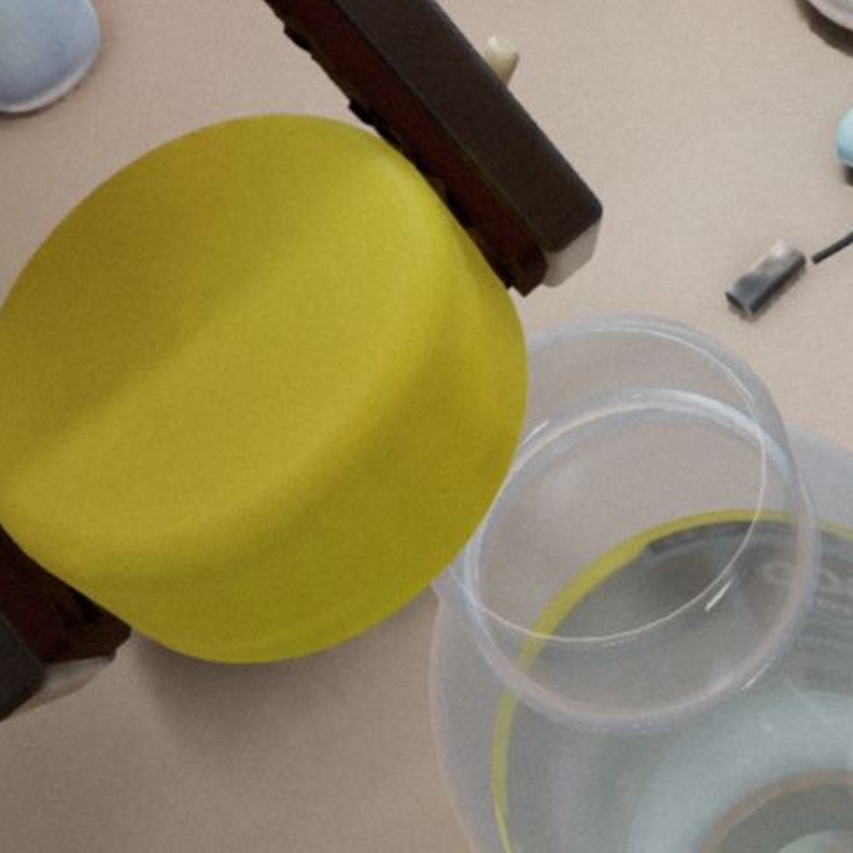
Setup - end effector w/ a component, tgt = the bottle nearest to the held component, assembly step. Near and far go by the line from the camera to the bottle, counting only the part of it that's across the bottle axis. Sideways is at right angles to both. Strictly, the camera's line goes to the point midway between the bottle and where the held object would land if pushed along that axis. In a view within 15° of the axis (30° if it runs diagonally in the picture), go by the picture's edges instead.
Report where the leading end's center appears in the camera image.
[298, 423]
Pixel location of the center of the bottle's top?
[594, 477]
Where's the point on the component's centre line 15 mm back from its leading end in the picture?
[202, 332]
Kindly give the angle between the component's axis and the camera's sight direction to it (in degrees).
41 deg
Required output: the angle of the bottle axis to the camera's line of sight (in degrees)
30 deg
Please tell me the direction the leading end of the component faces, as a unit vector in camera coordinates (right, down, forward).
[0.37, 0.51, 0.78]
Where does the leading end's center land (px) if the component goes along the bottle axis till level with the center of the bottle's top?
[410, 557]
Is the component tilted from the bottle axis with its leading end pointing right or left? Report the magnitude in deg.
Right, 5 deg
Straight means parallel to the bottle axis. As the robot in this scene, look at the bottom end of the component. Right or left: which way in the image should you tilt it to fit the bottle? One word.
left
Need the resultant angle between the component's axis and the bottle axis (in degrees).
5 deg
